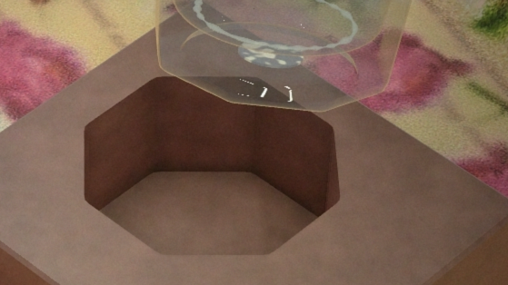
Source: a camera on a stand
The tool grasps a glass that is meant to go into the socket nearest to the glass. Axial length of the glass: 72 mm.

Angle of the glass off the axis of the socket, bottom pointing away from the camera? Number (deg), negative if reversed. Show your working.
If it were straight, the glass would be seen about 47° from end-on
It's seen about 68° from end-on
Its top leans 68 - 47 = 21° further from the camera, so its bottom points nearer to the camera
Final answer: -21
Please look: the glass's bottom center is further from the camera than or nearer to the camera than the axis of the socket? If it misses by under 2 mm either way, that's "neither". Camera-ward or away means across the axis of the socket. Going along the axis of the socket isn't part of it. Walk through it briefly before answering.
Bottom at (268, 65), socket at (210, 162)
Gap along the axis ≈ 25.0 mm
Pushed straight in, it lands at (262, 153)
Its miss has a component of 12.0 px further from the camera
Scale that way ≈ 3.39 px/mm
Offset = 12.0 / 3.39 = 3.5 mm
Final answer: Further
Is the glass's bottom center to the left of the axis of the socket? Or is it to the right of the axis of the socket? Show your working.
Bottom at (268, 65), socket at (210, 162)
Gap along the axis ≈ 25.0 mm
Pushed straight in, it lands at (262, 153)
Its miss has a component of 51.5 px to the right
Scale that way ≈ 4.83 px/mm
Offset = 51.5 / 4.83 = 10.7 mm
Final answer: Right
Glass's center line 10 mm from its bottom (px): (275, 19)
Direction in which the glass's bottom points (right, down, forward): [-0.13, 0.90, 0.42]
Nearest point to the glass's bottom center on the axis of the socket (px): (215, 74)
